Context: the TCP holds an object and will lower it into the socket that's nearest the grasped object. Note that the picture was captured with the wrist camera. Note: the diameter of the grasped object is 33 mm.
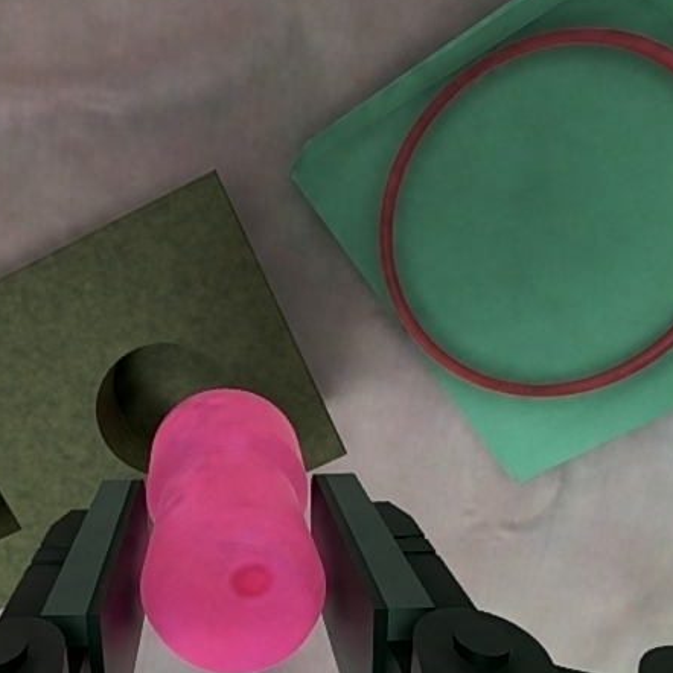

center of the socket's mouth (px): [165, 411]
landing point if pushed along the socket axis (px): [221, 414]
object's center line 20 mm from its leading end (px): [227, 502]
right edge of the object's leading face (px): [296, 458]
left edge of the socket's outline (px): [95, 406]
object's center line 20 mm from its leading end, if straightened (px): [228, 493]
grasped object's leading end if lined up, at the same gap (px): [156, 449]

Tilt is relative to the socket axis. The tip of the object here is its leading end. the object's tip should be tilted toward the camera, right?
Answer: no

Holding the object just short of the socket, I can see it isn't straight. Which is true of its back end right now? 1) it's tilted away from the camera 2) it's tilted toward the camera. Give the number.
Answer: 1
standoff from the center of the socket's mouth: 28 mm
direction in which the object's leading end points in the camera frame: [0.01, -0.29, 0.96]
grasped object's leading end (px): [225, 453]

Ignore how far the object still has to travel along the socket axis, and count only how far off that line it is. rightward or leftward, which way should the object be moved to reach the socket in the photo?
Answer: leftward

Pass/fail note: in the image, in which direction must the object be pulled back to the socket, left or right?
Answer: Left
